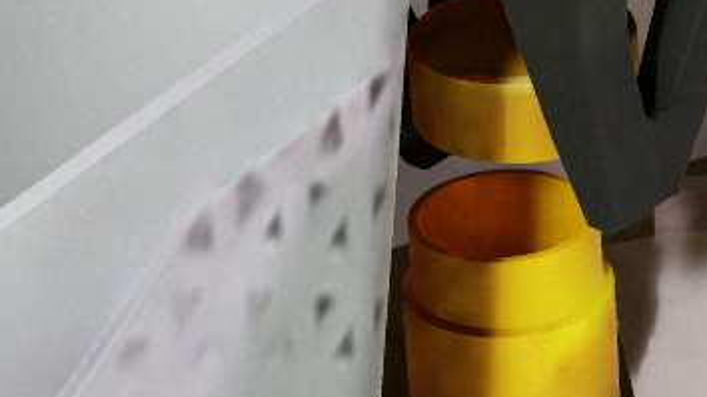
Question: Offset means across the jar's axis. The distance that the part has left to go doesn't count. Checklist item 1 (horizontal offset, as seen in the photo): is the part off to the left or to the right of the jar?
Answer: Right
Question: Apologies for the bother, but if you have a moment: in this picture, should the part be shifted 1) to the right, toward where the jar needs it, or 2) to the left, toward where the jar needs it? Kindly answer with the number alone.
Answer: 2
